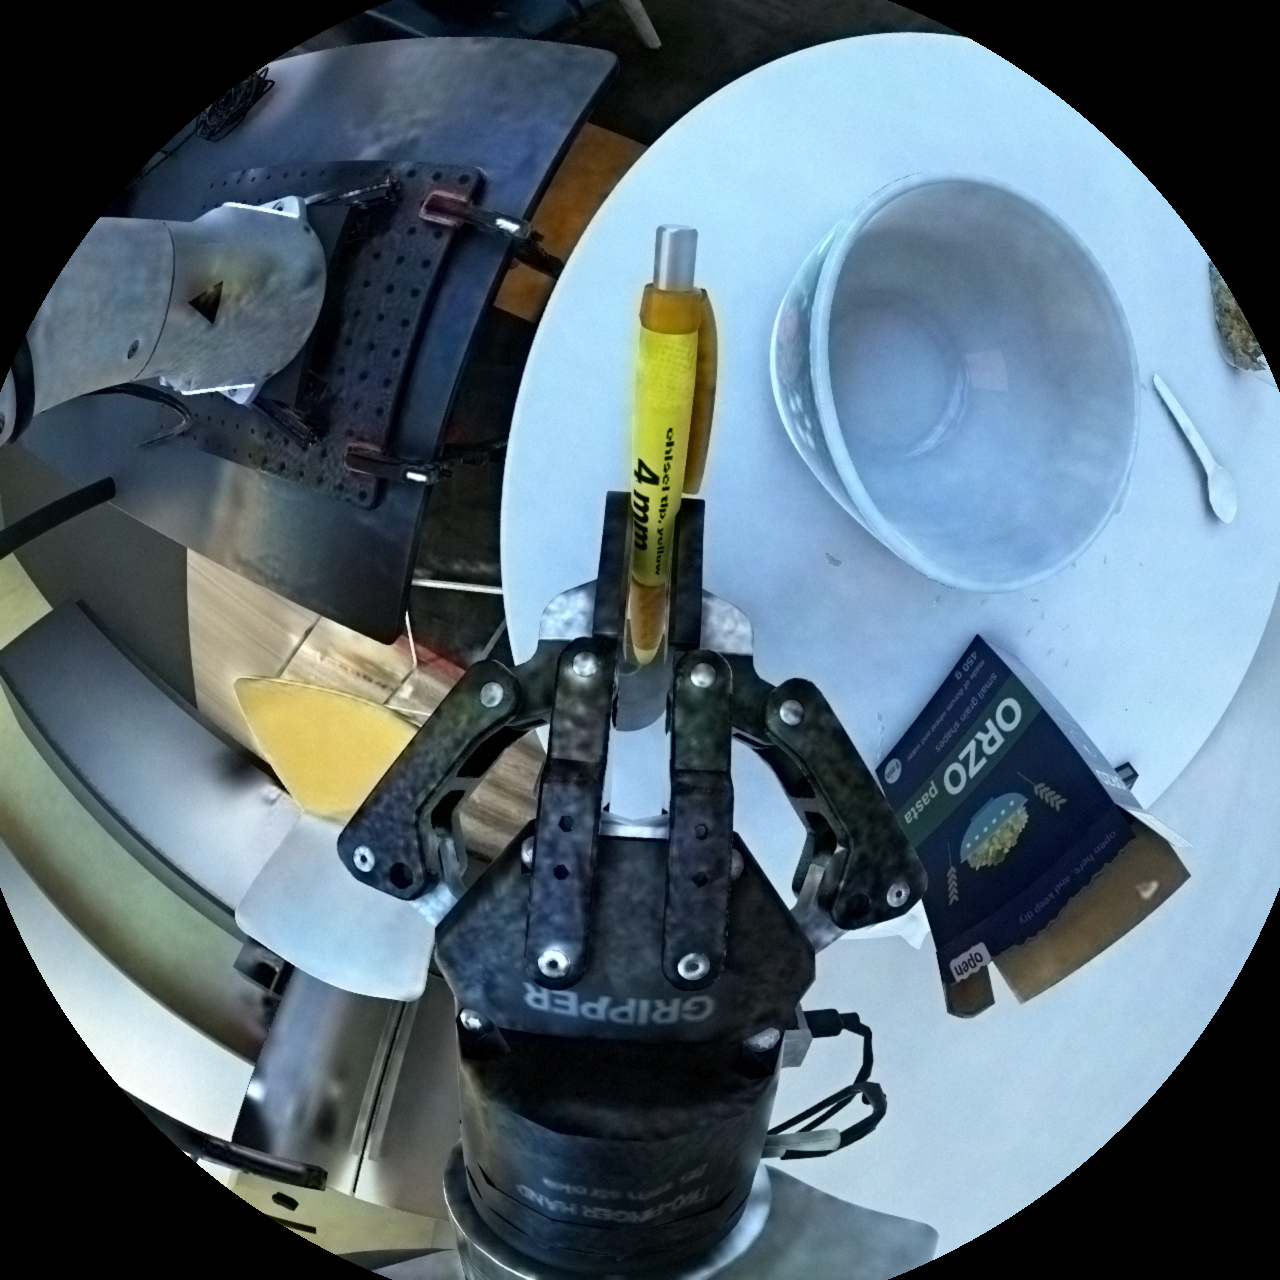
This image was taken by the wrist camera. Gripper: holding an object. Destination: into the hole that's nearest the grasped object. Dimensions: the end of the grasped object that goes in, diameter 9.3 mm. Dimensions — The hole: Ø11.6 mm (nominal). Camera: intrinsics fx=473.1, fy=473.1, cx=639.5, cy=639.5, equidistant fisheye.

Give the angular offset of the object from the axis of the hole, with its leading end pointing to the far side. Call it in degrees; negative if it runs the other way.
0

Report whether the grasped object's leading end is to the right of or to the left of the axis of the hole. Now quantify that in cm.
right, 0.72 cm

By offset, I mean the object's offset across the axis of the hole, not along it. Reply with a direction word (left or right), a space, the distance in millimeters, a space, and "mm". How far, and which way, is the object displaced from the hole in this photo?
right 7.2 mm

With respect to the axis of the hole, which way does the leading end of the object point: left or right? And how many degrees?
left, 1°

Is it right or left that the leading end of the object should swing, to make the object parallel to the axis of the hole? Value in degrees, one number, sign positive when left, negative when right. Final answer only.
-1

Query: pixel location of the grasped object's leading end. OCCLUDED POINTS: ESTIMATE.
(644, 658)

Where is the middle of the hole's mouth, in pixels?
(625, 659)

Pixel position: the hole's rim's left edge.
(609, 659)

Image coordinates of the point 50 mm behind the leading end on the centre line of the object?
(650, 571)

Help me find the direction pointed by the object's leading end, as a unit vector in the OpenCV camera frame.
[-0.03, 0.52, 0.85]

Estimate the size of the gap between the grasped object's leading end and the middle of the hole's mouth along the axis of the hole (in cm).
0.14 cm

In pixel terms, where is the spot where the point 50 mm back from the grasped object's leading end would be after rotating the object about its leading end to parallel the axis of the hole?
(648, 571)

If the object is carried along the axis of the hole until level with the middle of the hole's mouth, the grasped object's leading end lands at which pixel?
(644, 660)

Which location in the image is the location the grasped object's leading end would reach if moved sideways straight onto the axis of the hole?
(625, 657)
